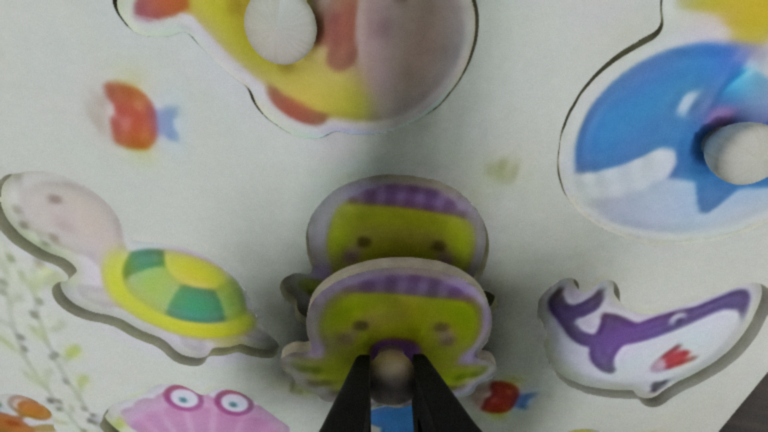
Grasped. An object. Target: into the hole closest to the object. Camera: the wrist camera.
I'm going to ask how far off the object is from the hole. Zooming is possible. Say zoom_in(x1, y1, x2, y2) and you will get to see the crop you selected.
zoom_in(220, 52, 600, 432)
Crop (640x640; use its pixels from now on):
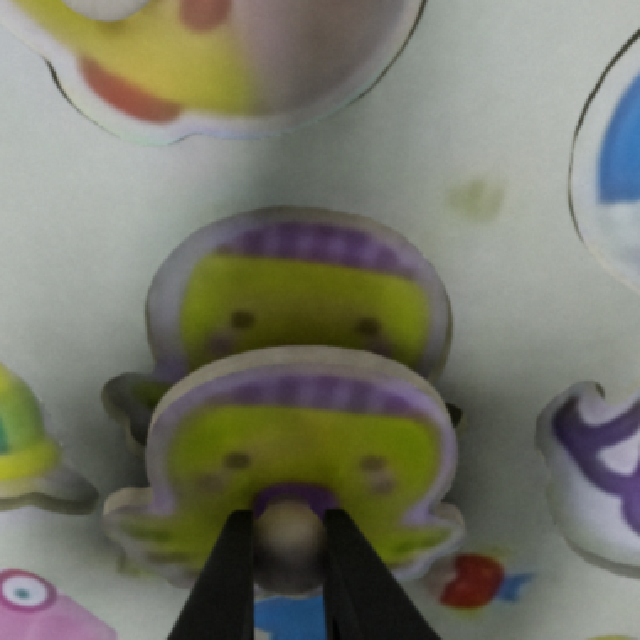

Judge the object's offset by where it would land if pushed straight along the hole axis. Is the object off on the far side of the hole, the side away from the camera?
Yes

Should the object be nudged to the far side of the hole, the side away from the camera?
No

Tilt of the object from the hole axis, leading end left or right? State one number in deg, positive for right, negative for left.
-1

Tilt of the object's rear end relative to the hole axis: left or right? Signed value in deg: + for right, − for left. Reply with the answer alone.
+1

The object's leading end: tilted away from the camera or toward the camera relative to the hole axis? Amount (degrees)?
toward, 7°

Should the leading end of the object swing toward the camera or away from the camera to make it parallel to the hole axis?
away
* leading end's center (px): (291, 489)
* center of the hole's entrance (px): (291, 383)
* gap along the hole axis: 9.4 mm
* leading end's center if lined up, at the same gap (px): (292, 421)
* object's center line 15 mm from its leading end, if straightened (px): (294, 567)
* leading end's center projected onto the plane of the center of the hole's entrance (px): (290, 449)
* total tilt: 7°
